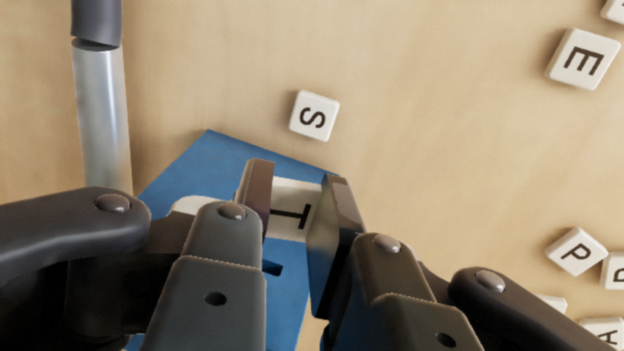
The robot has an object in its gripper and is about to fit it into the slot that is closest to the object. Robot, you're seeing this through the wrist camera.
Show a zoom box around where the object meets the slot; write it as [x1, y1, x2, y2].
[220, 130, 420, 330]
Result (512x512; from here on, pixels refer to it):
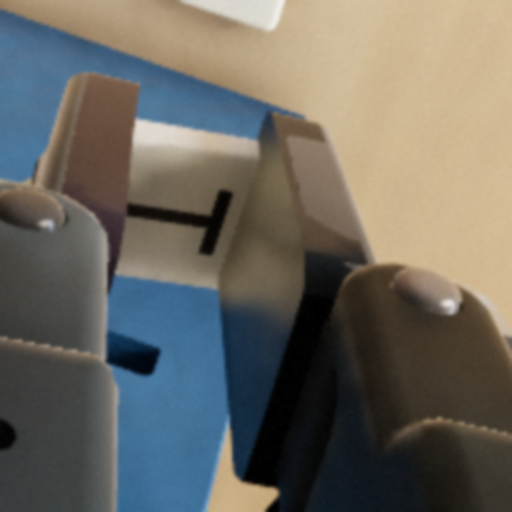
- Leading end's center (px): [151, 272]
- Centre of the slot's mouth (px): [80, 336]
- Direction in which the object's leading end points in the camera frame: [-0.27, 0.83, 0.49]
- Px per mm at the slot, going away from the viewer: 5.5
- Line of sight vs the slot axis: 48°
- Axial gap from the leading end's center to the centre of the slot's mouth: 16.1 mm
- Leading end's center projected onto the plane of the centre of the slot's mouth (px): [119, 371]
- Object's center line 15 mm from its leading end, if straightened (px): [185, 167]
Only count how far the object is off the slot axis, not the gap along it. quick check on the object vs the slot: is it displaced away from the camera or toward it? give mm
toward the camera, 4.0 mm
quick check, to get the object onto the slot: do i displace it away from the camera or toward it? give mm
away from the camera, 4.0 mm
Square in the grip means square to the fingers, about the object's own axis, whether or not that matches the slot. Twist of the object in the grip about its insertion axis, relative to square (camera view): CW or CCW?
CCW
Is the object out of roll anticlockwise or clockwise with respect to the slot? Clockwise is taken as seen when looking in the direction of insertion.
Anticlockwise
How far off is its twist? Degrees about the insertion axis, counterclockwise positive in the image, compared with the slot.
+17
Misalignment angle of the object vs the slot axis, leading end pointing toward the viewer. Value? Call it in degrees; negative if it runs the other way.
0
